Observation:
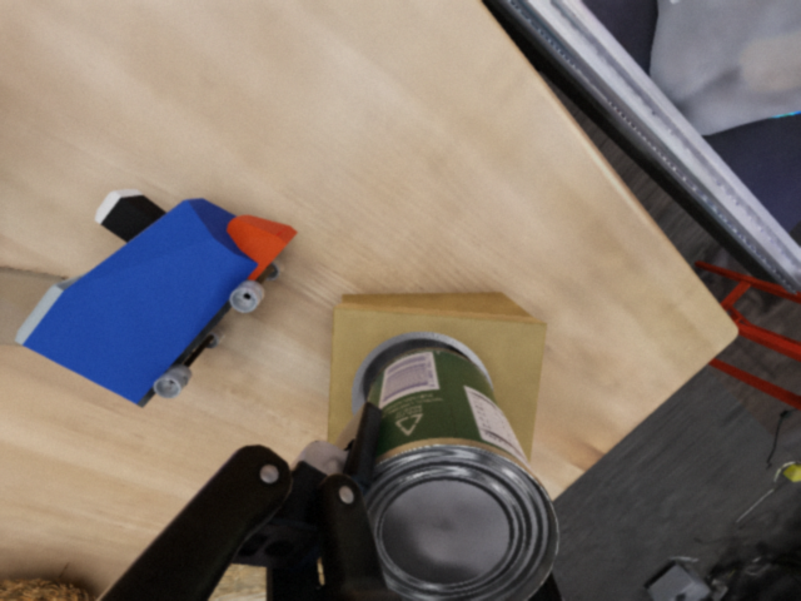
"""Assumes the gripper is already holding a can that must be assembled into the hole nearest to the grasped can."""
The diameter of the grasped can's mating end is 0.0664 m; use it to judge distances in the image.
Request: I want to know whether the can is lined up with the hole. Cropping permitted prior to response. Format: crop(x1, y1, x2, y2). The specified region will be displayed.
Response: crop(280, 260, 600, 580)
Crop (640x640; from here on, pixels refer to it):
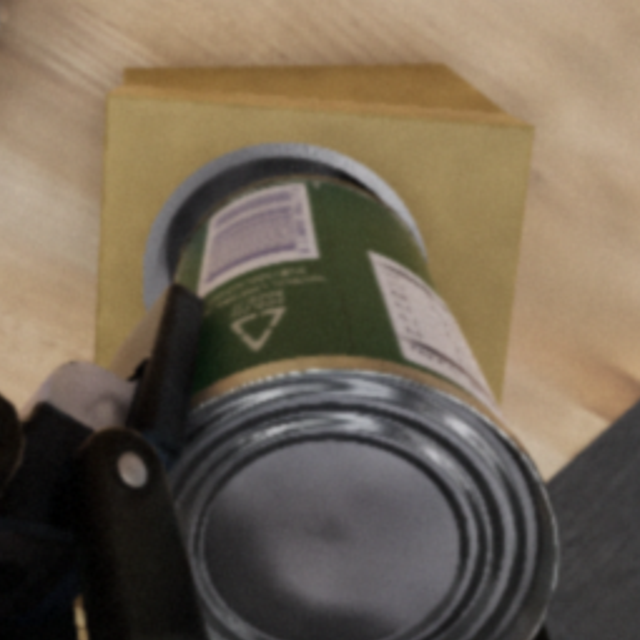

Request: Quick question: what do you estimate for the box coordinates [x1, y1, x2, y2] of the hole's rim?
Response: [155, 156, 414, 403]

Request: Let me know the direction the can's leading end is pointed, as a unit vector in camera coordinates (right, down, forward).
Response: [0.03, -0.22, 0.98]

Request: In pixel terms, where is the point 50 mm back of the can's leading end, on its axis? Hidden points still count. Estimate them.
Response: [316, 437]

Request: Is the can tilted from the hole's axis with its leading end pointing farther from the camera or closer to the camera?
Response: Closer

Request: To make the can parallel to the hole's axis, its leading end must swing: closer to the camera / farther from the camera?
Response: Farther

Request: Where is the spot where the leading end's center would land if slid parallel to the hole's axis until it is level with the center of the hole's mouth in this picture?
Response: [299, 286]

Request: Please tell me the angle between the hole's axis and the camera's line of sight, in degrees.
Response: 23.6°

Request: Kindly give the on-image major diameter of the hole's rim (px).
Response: 259 px

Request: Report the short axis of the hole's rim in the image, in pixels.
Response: 245 px

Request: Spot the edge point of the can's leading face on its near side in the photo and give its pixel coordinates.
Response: [295, 173]

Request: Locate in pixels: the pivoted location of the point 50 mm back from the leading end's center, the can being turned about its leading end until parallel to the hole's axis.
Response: [309, 411]

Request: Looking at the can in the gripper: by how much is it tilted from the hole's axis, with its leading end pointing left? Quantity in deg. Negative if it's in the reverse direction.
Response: 1.3

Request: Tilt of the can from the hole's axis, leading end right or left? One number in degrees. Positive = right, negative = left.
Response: -1.3

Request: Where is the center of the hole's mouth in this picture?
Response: [283, 283]

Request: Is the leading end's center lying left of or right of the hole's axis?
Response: Right
